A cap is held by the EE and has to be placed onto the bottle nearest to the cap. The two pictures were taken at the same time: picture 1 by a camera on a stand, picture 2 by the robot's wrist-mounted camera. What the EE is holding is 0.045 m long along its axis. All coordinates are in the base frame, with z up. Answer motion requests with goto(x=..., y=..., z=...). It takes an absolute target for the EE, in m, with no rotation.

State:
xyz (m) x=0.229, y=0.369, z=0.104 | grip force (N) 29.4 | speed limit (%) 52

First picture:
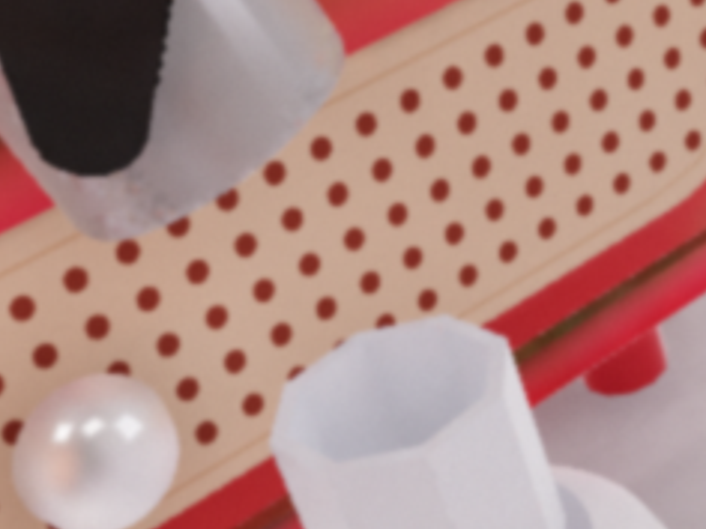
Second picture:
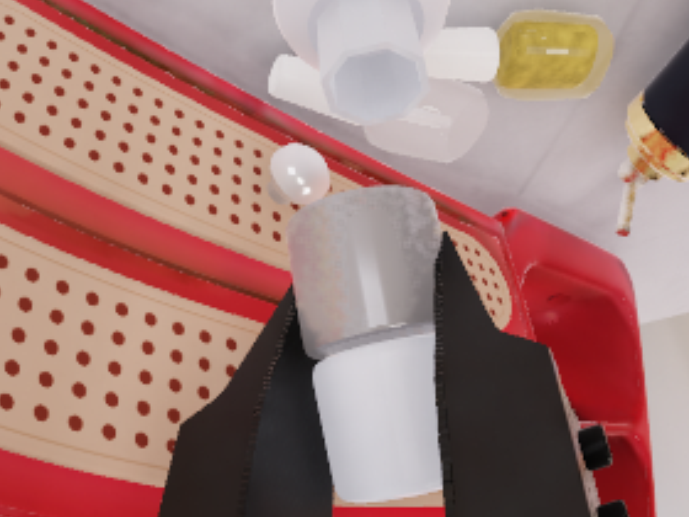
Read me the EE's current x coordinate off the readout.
0.229 m
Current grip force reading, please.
29.4 N
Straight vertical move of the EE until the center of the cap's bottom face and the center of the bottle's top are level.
goto(x=0.229, y=0.369, z=0.083)
